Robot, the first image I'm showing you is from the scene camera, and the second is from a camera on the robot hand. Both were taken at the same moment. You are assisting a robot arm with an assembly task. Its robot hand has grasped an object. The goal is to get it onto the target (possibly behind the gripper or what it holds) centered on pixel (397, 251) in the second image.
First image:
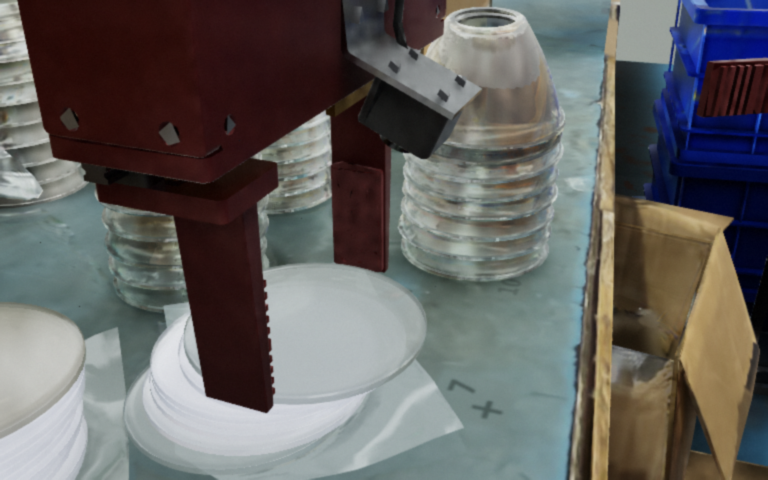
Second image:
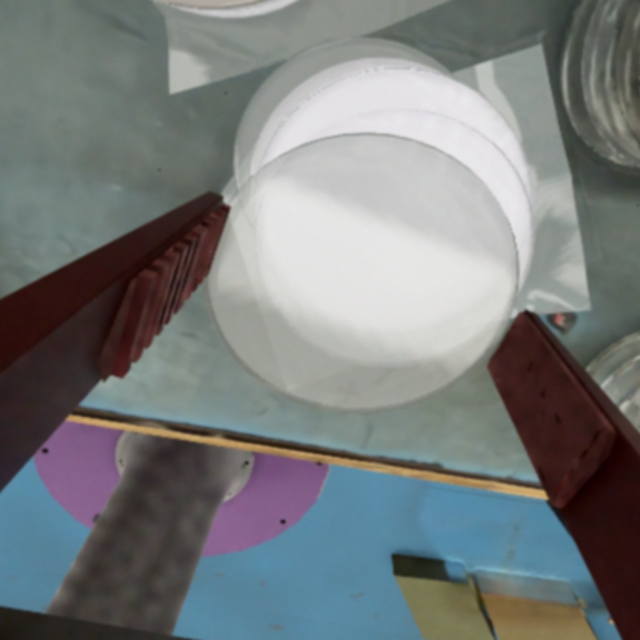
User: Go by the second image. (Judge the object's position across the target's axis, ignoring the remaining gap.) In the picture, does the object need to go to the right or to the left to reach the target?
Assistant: It needs to go to the right.
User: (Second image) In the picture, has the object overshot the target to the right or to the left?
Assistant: It has overshot to the left.
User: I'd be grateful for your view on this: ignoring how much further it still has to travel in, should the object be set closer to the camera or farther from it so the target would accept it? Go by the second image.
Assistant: closer
